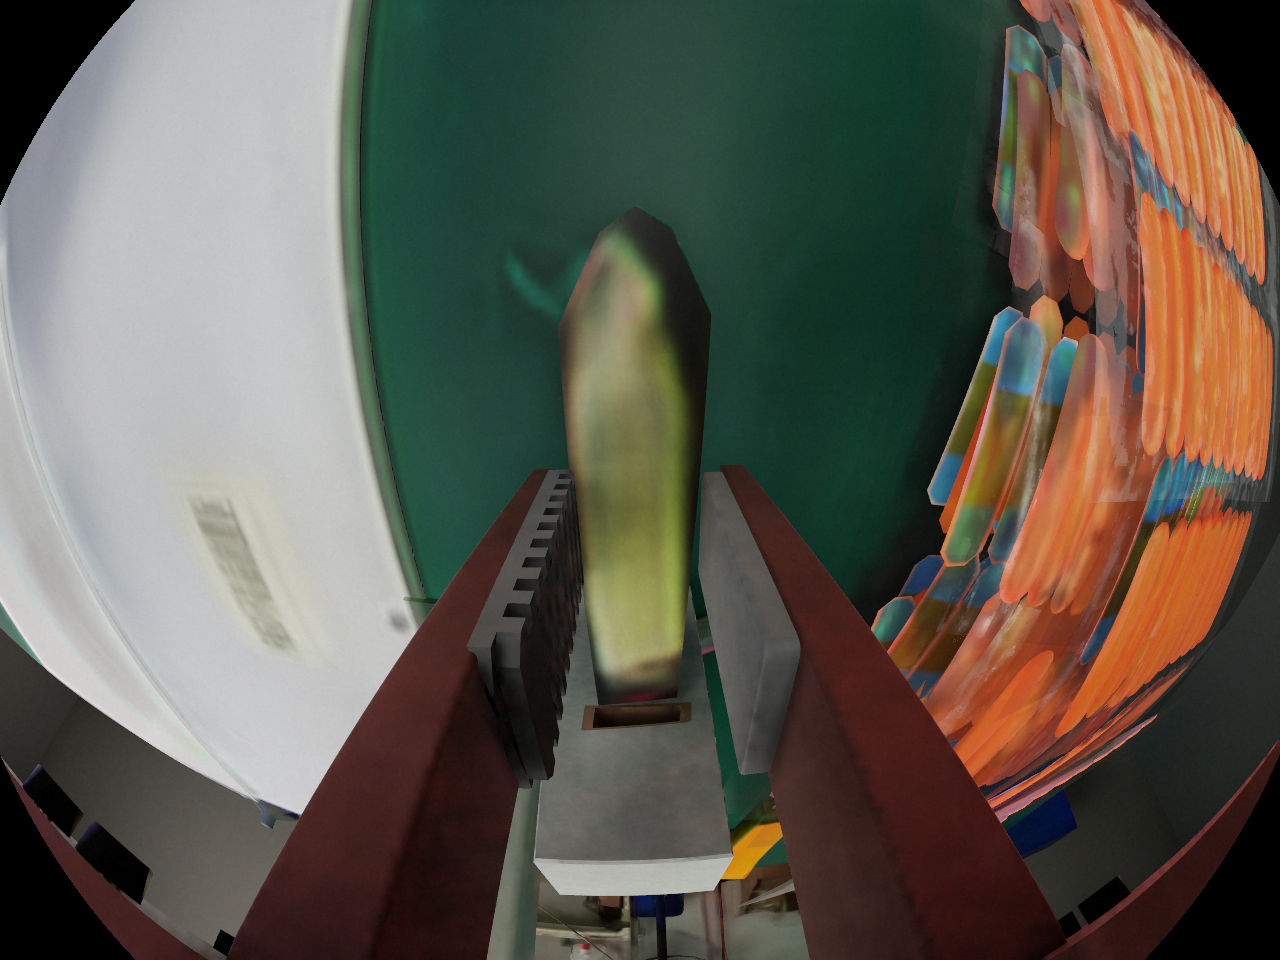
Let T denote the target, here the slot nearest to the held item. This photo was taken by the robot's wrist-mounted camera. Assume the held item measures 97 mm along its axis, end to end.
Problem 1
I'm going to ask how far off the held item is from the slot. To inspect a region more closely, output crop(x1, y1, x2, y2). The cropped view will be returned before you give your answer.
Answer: crop(430, 400, 790, 760)
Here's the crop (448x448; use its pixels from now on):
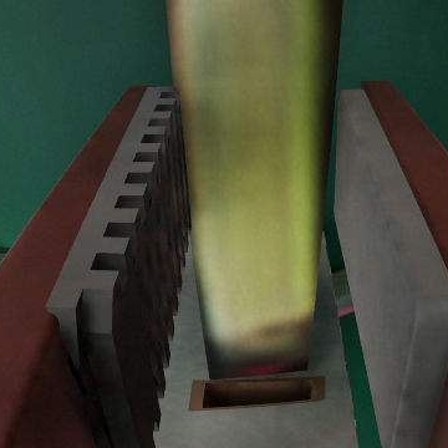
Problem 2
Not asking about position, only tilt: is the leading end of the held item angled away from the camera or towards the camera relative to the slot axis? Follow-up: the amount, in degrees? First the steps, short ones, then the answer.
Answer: If it were straight, the held item would be seen about 35° from end-on
It's seen about 34° from end-on
Its back end leans 35 - 34 = 1° towards the camera, so its leading end points away from the camera
Final answer: away, 1 degree
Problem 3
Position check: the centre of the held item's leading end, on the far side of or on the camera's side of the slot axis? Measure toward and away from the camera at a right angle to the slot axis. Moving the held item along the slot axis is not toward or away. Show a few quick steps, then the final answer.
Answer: Leading end at (259, 368), slot at (258, 394)
Gap along the axis ≈ 0.6 mm
Pushed straight in, it lands at (259, 370)
Its miss has a component of 23.9 px away from the camera
Scale that way ≈ 4.47 px/mm
Offset = 23.9 / 4.47 = 5.3 mm
Final answer: far side
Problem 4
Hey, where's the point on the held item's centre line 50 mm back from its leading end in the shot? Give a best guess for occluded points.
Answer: (253, 147)
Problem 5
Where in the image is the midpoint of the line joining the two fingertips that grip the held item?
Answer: (260, 156)
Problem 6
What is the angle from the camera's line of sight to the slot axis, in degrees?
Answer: 32 degrees
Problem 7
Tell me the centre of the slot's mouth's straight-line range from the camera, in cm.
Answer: 11.0 cm
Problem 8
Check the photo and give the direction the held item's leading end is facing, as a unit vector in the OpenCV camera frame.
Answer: [0.01, 0.86, 0.51]
